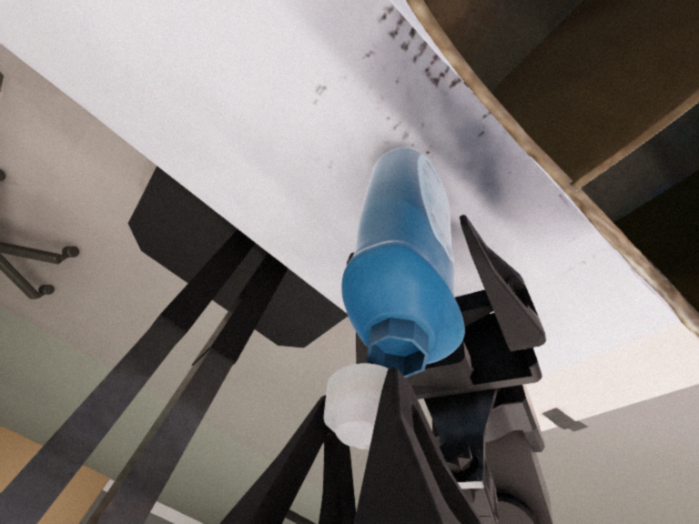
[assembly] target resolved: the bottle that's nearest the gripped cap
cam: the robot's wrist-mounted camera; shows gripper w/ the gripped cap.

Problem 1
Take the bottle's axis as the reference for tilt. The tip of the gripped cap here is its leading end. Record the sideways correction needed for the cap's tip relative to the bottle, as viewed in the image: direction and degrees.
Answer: Right, 9.4°
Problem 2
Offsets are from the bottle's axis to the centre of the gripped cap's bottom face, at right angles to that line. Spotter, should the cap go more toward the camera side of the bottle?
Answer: Yes
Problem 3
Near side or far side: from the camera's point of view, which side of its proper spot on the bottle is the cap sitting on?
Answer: Far side
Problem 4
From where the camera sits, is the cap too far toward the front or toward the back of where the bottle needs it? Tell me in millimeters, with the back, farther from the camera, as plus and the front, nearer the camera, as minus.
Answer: +12 mm
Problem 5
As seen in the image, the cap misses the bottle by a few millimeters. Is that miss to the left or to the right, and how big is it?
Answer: To the left, 12 mm
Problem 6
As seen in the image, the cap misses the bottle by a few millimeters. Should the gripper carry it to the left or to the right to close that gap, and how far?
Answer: To the right, 12 mm
